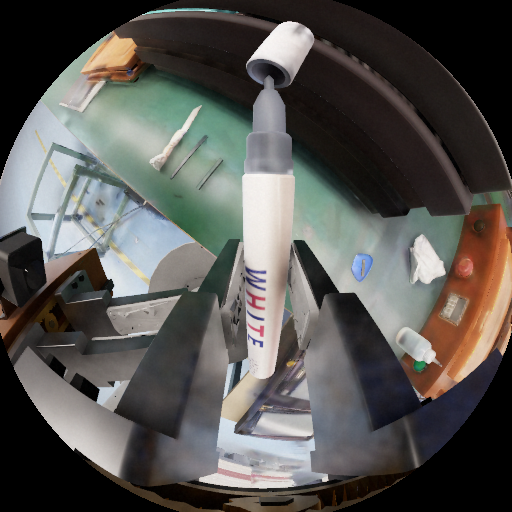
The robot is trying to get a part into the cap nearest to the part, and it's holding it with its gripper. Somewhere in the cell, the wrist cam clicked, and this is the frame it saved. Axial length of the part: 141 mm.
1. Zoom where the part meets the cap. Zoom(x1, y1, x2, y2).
zoom(190, 40, 320, 170)
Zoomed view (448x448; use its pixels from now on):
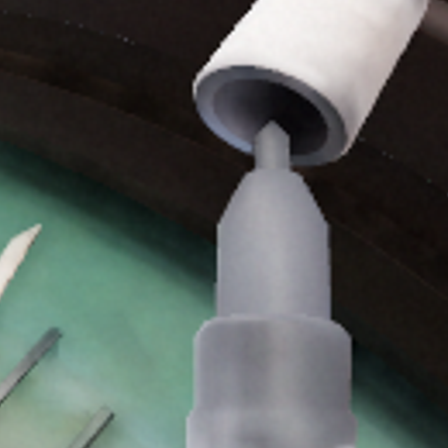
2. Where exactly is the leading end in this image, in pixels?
(272,123)
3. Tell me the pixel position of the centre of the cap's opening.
(269,118)
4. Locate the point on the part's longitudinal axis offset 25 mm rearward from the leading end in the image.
(272,363)
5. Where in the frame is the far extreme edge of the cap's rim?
(253,146)
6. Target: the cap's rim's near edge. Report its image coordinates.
(289,87)
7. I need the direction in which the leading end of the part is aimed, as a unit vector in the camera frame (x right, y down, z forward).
[0.00, -0.89, -0.45]
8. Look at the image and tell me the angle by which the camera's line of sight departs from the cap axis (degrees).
51°
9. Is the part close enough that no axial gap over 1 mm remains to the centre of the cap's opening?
Yes
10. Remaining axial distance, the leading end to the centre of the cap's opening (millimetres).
0.3 mm
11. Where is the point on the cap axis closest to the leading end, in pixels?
(268,120)
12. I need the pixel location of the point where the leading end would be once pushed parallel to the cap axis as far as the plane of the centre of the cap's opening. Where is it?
(273,121)
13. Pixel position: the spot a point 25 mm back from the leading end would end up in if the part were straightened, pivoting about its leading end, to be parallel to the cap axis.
(158,331)
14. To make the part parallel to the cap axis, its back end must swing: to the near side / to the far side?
Near side
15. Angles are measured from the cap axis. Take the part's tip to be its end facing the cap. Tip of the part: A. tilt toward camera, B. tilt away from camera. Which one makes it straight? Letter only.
B
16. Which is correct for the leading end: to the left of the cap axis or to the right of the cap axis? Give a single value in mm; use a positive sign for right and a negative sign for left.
0.4
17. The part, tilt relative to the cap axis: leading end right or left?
Left
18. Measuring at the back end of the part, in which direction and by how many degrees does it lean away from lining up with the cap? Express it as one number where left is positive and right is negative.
-24°
